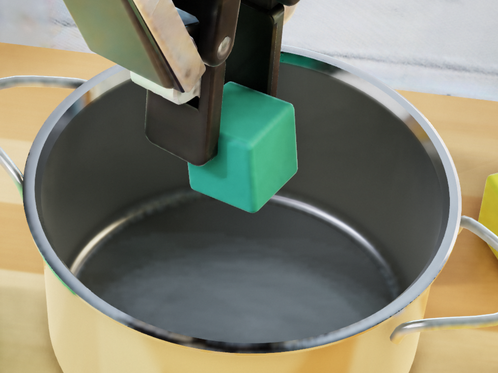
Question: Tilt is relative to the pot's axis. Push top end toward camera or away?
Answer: toward
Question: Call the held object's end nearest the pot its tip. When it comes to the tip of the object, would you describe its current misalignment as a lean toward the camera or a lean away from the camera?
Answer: Toward
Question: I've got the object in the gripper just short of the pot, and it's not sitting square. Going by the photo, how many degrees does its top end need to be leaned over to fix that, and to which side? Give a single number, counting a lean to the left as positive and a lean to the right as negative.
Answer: -7°
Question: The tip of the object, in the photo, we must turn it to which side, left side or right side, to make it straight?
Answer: left
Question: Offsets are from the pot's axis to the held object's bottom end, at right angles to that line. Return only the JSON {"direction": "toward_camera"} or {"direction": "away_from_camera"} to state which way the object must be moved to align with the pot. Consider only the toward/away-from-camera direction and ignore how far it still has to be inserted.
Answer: {"direction": "away_from_camera"}
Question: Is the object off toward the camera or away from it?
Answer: toward
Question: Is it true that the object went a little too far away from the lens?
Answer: No
